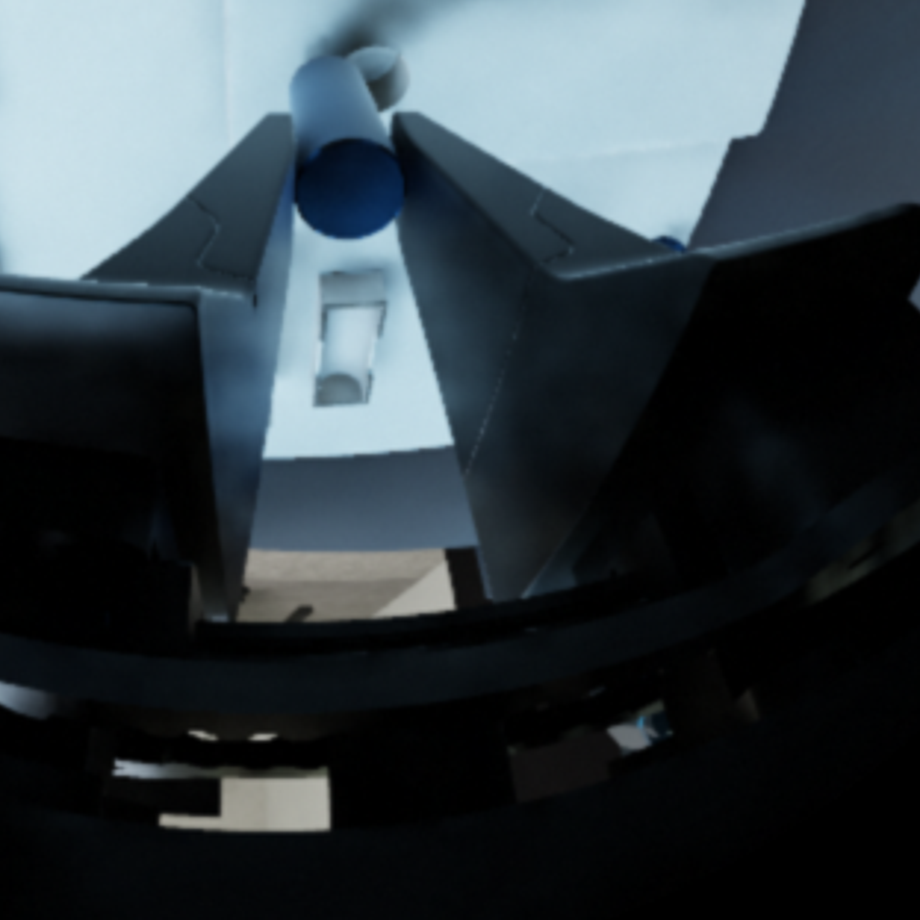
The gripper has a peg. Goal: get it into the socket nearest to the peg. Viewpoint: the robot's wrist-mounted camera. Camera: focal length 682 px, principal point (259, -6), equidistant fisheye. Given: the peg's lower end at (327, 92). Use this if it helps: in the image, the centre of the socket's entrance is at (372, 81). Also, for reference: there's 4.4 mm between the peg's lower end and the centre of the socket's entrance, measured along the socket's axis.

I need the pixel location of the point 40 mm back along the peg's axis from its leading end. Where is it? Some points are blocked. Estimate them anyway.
(345, 167)
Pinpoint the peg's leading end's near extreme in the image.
(317, 56)
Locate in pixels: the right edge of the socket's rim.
(409, 71)
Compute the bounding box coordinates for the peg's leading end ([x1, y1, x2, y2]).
[288, 54, 365, 128]
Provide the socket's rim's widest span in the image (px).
77 px
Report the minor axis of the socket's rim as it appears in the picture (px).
65 px
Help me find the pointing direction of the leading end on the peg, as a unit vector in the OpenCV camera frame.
[0.03, -0.15, 0.99]
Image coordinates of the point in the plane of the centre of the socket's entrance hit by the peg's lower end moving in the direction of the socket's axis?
(325, 81)
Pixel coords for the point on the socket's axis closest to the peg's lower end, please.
(375, 92)
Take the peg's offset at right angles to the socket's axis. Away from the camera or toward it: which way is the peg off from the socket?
toward
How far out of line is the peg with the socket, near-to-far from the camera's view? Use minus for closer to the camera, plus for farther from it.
-2.9 mm
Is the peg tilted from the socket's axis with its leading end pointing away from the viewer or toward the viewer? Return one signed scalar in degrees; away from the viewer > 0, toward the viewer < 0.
15
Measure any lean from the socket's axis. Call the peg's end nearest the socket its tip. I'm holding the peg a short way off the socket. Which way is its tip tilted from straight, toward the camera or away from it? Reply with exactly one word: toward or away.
away
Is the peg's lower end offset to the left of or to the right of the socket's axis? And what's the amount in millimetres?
Left, 9.7 mm
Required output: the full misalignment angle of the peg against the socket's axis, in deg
15 degrees
